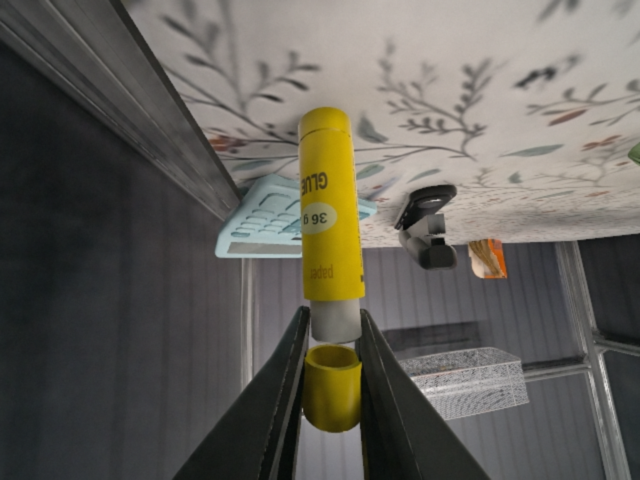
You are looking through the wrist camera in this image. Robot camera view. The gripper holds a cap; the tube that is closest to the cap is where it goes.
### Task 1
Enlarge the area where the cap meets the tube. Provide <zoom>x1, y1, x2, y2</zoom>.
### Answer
<zoom>250, 260, 400, 410</zoom>
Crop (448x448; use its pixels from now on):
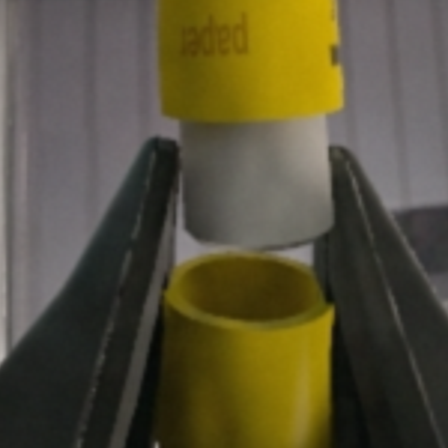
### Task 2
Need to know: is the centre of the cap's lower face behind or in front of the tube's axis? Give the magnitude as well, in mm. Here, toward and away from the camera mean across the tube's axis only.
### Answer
behind, 13 mm
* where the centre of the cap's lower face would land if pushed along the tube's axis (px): (243, 202)
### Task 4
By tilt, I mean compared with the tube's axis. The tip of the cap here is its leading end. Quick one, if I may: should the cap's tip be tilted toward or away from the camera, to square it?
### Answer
Away
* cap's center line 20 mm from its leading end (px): (247, 431)
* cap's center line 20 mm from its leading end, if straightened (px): (256, 434)
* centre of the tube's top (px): (258, 228)
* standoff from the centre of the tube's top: 12 mm
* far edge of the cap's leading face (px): (247, 251)
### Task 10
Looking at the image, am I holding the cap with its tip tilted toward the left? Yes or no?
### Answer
No
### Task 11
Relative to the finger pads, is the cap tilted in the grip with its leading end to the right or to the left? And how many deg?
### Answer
left, 1°
